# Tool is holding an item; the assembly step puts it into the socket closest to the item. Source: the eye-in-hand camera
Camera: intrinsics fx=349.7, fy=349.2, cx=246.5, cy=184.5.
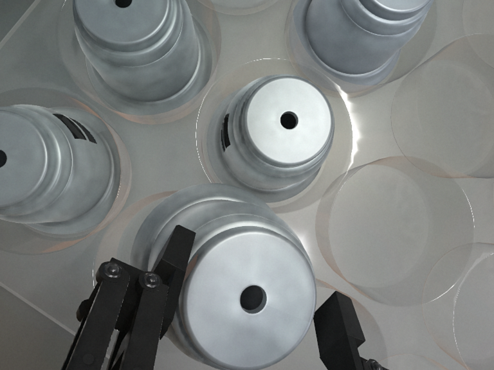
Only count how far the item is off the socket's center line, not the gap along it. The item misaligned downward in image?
No
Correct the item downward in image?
Yes
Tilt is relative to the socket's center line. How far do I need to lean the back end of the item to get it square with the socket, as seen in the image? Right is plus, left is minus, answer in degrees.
-9.7°
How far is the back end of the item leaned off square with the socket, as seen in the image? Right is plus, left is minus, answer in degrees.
9.7°
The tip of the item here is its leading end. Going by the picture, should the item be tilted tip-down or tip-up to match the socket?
tip-up
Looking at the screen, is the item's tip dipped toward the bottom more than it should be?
Yes
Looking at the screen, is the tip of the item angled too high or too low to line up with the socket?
Too low
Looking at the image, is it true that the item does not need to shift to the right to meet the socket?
Yes
